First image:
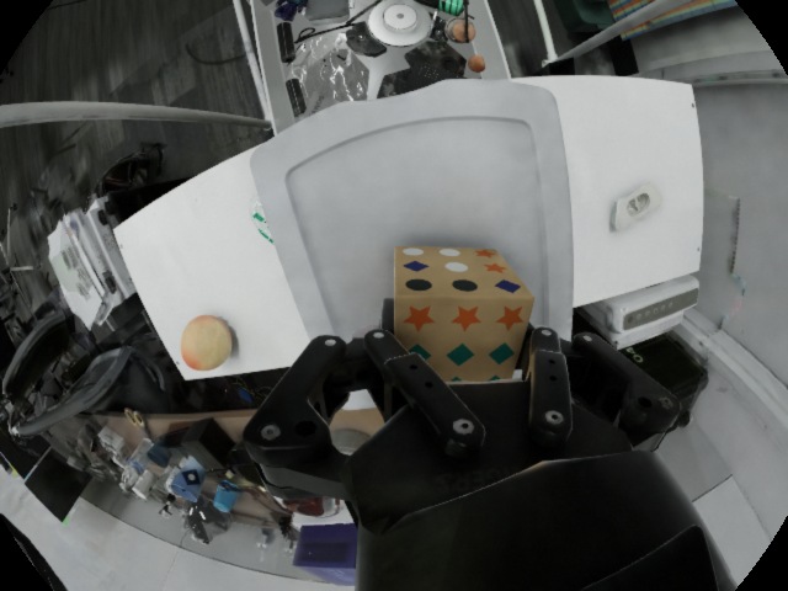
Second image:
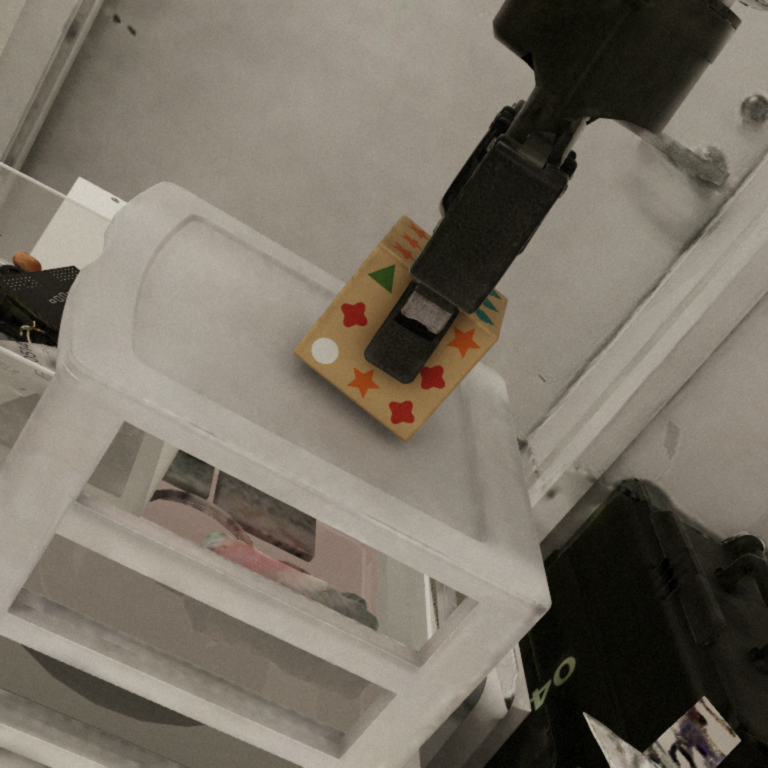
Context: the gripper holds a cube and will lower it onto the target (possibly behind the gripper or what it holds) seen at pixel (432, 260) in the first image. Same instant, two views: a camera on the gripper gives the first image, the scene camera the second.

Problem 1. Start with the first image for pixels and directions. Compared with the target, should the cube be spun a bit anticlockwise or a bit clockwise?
anticlockwise
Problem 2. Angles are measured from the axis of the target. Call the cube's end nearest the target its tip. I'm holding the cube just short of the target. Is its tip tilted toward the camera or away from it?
Toward the camera.
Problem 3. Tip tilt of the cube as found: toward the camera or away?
As found, the tip is tilted 4.7° toward the camera.
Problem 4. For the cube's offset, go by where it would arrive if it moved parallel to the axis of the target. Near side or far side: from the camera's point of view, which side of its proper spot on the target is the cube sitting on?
Far side
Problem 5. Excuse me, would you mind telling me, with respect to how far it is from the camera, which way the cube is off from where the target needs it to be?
Too far from the camera
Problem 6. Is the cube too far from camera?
Yes
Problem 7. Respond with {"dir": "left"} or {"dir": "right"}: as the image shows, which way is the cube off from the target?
{"dir": "right"}
